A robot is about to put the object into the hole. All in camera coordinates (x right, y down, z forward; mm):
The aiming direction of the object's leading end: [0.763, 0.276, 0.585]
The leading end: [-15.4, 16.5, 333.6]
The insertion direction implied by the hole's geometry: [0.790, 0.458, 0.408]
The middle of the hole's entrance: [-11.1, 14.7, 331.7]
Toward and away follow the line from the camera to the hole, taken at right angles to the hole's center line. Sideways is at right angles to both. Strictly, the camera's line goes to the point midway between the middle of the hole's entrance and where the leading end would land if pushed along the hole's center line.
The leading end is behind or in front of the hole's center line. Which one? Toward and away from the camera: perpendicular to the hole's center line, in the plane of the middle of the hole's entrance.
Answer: Behind
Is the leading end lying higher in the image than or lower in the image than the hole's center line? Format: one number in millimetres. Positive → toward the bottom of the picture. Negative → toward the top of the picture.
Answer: 3.6
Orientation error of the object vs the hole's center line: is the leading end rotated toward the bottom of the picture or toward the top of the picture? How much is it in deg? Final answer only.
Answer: 9° up
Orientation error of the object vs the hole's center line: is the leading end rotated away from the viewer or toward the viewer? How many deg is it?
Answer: 12° away
